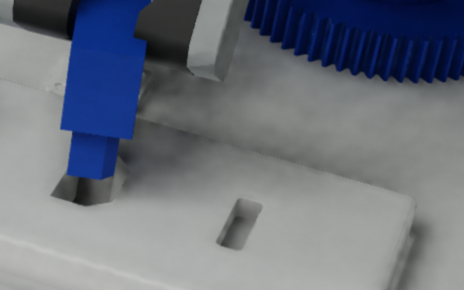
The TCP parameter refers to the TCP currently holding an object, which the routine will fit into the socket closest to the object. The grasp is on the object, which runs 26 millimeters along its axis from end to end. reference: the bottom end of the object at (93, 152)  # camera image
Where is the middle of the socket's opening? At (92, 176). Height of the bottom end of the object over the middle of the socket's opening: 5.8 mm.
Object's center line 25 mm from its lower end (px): (111, 27)
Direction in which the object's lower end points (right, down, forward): [-0.13, 0.79, 0.60]
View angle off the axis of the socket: 58 degrees
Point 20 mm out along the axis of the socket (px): (108, 78)
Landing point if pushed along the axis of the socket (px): (89, 180)
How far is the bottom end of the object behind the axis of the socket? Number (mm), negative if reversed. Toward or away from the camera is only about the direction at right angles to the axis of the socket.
-1.5
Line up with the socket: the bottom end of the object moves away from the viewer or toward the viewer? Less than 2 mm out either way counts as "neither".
neither
